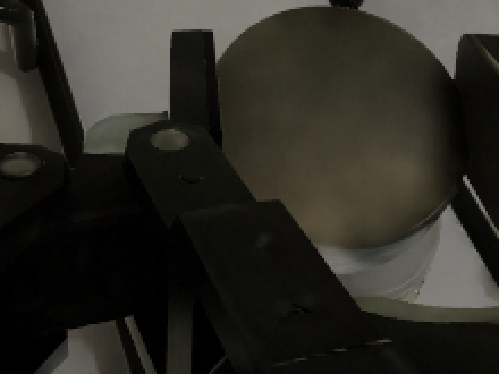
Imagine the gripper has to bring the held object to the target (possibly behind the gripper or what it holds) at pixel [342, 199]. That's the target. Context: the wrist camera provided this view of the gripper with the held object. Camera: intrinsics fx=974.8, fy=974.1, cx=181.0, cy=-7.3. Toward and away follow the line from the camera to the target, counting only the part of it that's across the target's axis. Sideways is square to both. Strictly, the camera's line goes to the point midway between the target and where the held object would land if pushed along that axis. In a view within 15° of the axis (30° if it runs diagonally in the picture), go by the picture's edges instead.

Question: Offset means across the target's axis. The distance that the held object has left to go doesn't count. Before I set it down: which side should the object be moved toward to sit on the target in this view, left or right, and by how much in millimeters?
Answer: Right, 7.3 millimeters
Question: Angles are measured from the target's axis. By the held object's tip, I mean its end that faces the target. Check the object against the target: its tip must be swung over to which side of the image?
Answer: Left
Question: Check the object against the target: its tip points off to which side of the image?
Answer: Right
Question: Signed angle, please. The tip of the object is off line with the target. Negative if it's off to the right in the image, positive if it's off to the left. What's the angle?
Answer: -2°
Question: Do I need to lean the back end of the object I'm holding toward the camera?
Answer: No.
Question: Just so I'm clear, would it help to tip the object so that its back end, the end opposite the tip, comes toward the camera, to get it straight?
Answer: No
